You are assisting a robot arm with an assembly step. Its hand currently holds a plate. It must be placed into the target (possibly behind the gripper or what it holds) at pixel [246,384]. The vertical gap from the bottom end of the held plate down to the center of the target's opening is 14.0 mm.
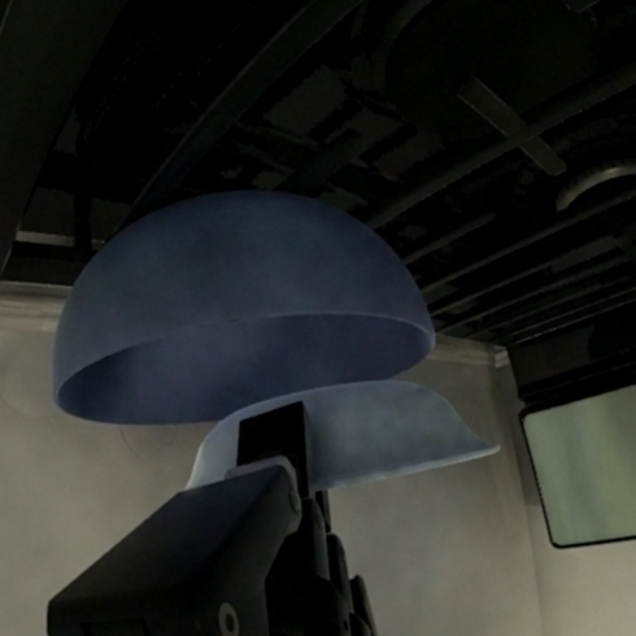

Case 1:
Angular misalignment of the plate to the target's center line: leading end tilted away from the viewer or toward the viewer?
toward
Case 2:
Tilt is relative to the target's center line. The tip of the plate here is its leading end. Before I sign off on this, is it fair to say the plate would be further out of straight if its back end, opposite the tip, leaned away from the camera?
Yes
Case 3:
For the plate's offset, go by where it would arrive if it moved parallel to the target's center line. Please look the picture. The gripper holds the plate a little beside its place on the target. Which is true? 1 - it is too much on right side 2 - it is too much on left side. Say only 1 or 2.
1
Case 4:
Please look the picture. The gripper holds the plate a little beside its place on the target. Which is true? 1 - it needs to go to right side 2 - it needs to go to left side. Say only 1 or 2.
2
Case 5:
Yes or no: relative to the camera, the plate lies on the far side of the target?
No
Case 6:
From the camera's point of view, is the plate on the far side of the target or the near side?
The near side
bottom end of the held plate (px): (319, 400)
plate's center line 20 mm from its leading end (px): (328, 447)
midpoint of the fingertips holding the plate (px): (278, 428)
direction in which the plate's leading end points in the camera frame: [-0.17, -0.97, 0.15]
